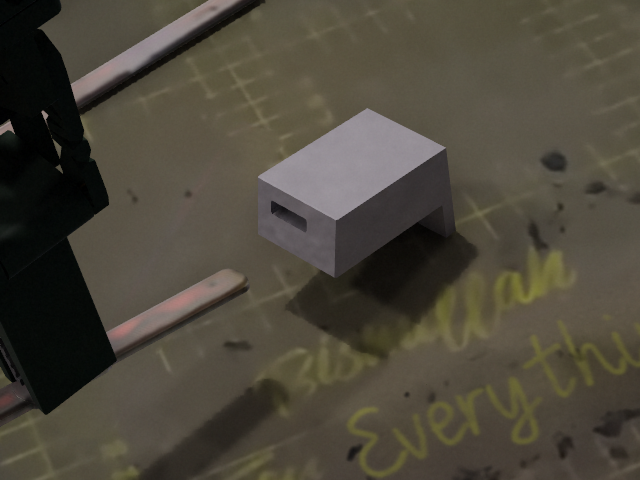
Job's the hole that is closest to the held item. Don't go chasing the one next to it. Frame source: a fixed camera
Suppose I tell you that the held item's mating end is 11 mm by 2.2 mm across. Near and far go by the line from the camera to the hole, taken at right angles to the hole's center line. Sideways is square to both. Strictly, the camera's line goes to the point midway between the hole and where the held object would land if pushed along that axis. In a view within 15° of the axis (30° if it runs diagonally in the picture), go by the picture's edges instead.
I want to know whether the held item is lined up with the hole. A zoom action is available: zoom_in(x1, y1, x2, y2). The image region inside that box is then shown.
zoom_in(80, 130, 340, 390)
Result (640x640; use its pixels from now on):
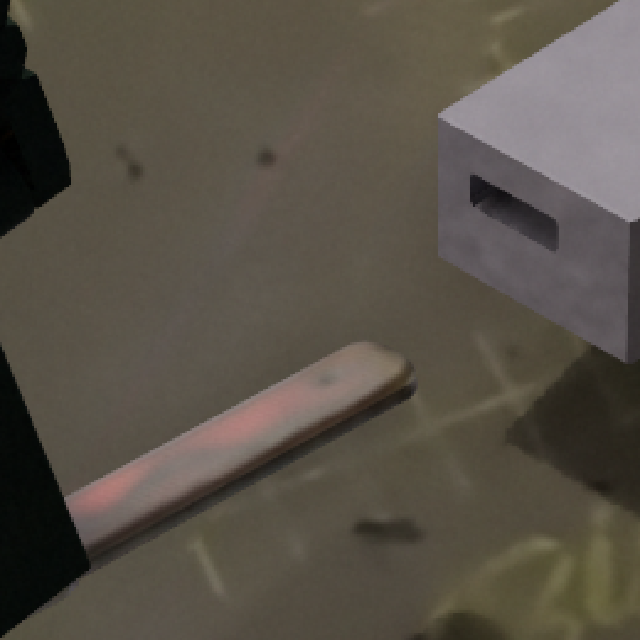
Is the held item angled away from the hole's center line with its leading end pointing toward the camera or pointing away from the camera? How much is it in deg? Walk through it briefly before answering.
Leading end at (402, 359)
30 mm back along its center line: (182, 478)
If it were straight, that would be at (209, 486)
The difference has a component of 21.1 px away from the camera
At about 4.86 px/mm, that's 21.1 / 4.86 = 4.3 mm
Its rear end leans asin(4.3 / 30) = 8° that way, so its leading end points toward the camera
Answer: 8 degrees toward
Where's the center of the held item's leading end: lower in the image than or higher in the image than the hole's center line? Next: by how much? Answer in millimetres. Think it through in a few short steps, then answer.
Leading end at (402, 359), hole at (513, 212)
Gap along the axis ≈ 21.7 mm
Pushed straight in, it lands at (534, 271)
Its miss has a component of 60.7 px down in the image
Scale that way ≈ 8.82 px/mm
Offset = 60.7 / 8.82 = 6.9 mm
Answer: 6.9 mm lower
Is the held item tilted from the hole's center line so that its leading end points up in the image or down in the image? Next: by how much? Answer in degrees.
4 degrees down
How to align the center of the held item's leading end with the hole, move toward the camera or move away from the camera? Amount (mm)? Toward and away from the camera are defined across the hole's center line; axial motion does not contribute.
2.8 mm toward
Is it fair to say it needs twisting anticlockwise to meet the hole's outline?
No
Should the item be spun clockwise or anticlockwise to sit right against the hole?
clockwise
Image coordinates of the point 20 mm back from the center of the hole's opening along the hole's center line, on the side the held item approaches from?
(391, 292)
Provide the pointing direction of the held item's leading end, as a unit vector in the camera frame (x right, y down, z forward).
[0.77, -0.42, 0.47]
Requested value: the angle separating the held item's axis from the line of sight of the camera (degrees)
64
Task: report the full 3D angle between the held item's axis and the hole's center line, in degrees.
9
